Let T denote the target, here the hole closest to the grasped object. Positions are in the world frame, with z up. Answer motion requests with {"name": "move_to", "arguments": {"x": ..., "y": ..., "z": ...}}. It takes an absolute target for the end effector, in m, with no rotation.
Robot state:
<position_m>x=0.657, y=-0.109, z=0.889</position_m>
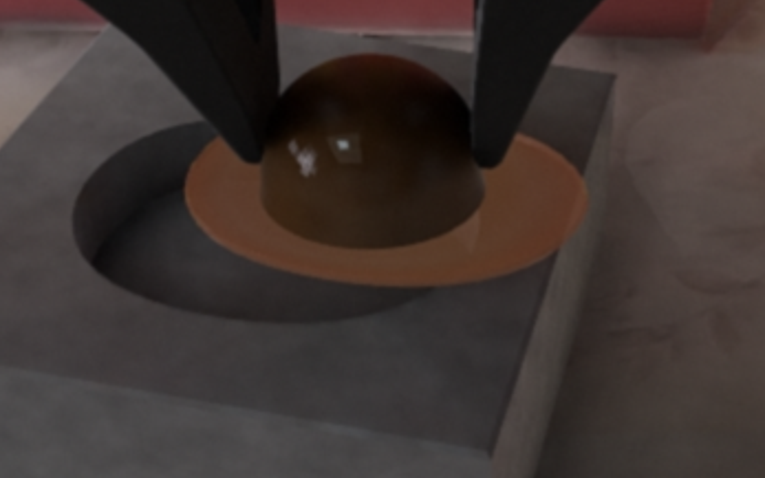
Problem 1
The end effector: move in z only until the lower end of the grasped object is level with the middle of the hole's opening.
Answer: {"name": "move_to", "arguments": {"x": 0.657, "y": -0.109, "z": 0.885}}
